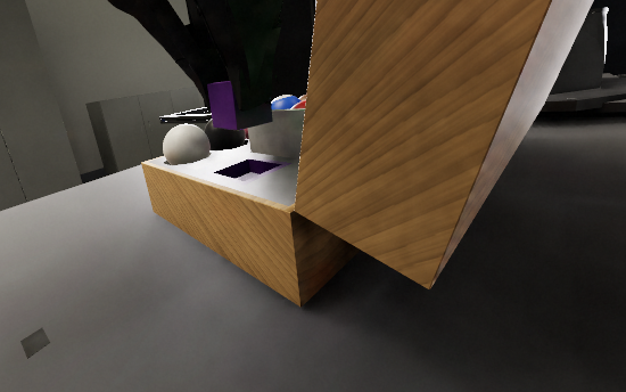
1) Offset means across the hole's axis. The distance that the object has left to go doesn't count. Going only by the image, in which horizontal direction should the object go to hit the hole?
Leftward
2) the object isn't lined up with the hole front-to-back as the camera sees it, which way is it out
back, away from the camera
